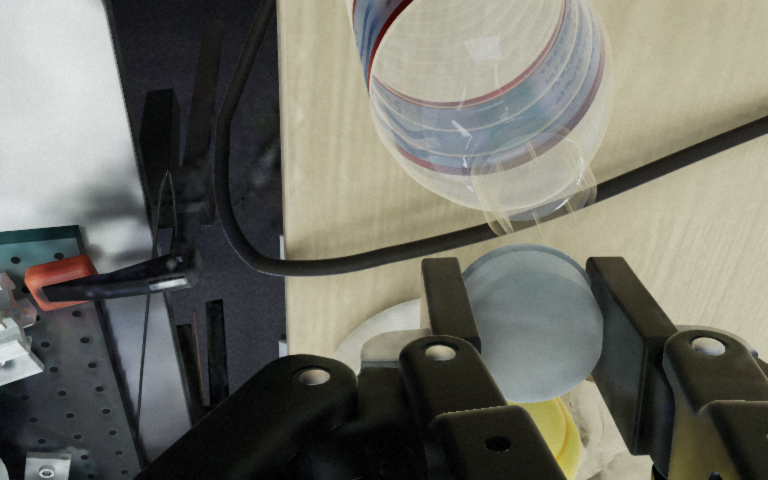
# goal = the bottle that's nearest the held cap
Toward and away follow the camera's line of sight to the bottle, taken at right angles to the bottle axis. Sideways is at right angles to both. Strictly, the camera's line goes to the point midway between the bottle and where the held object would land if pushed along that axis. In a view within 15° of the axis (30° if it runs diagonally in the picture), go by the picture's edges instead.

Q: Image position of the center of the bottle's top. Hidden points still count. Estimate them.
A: (541, 202)
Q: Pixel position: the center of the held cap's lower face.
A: (521, 312)
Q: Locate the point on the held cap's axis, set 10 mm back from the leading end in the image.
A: (530, 336)
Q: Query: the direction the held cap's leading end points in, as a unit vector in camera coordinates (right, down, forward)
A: [-0.02, -0.37, 0.93]
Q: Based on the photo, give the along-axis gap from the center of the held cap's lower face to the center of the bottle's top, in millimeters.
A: 30.2
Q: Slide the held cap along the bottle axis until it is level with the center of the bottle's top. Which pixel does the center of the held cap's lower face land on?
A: (486, 213)
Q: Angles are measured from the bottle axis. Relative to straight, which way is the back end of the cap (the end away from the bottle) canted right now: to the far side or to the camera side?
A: Camera side
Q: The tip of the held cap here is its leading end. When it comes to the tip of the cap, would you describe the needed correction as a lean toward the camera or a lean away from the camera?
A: Toward
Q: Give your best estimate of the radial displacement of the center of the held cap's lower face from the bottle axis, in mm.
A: 12.4
